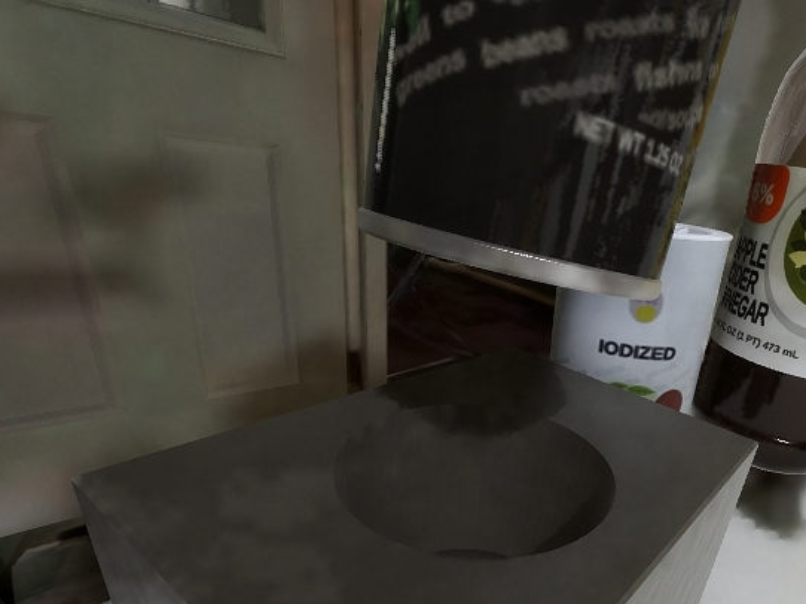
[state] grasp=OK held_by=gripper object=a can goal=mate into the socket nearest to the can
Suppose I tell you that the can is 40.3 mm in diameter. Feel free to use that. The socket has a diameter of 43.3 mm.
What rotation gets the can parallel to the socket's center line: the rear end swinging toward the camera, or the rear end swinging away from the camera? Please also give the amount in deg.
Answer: 7.0° toward

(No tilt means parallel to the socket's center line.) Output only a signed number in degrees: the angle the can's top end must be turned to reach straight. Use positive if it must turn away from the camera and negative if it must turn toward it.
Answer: -7.0

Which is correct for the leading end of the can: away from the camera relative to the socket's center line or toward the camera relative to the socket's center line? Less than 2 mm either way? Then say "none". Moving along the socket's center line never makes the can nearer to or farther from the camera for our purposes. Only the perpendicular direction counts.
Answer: away

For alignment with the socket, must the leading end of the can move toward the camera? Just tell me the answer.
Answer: yes

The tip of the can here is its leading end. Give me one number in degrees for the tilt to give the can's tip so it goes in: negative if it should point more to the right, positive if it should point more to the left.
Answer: -5.4°

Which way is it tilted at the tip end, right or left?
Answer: left
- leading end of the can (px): (513, 263)
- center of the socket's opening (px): (480, 464)
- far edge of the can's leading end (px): (511, 254)
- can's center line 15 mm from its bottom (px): (537, 142)
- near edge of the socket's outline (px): (469, 558)
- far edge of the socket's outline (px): (487, 405)
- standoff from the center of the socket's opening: 31 mm
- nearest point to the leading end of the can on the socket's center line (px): (499, 265)
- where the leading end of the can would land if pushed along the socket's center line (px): (492, 456)
